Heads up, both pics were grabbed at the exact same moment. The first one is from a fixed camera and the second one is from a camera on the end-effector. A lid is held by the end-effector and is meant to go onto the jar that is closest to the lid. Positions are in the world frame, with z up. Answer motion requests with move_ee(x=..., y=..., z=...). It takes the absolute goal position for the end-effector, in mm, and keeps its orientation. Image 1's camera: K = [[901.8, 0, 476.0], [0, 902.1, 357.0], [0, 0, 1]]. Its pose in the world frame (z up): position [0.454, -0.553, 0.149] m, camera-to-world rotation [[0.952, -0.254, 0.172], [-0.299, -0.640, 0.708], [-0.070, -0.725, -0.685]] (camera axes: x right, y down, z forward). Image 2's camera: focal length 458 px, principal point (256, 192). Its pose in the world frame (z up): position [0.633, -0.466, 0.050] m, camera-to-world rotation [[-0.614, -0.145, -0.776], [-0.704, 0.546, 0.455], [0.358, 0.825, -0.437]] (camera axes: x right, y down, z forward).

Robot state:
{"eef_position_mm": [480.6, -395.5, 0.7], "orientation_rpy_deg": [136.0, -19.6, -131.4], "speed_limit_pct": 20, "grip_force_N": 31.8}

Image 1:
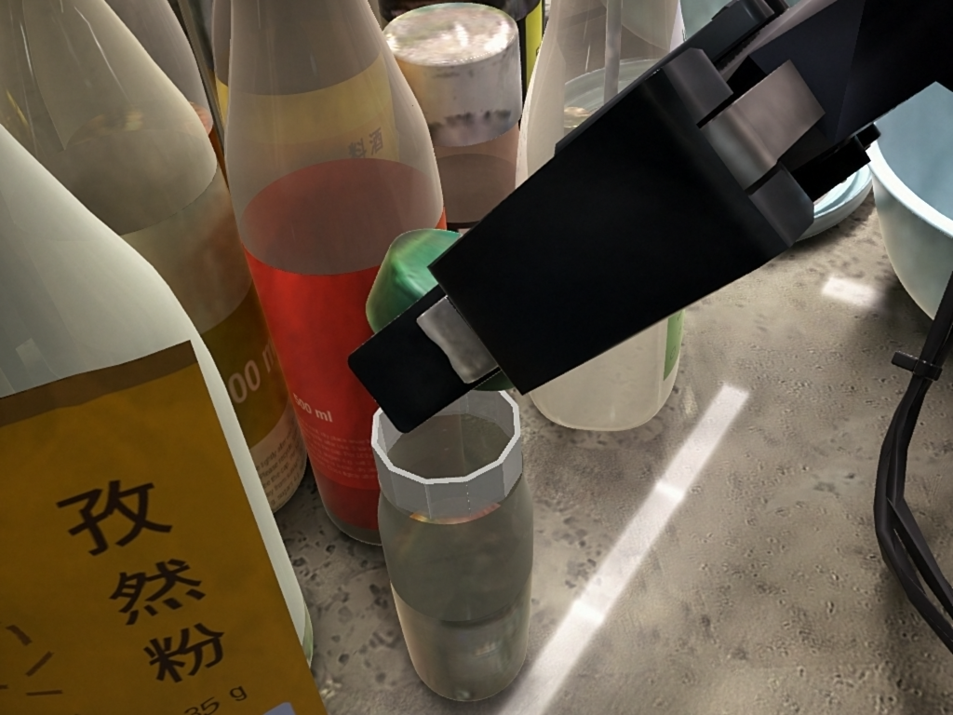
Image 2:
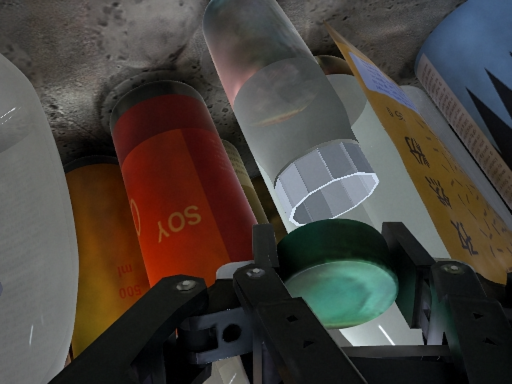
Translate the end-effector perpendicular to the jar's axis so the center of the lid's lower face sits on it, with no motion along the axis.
move_ee(x=475.2, y=-405.3, z=0.7)

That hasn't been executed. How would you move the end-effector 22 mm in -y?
move_ee(x=480.6, y=-417.5, z=0.7)

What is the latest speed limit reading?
20%
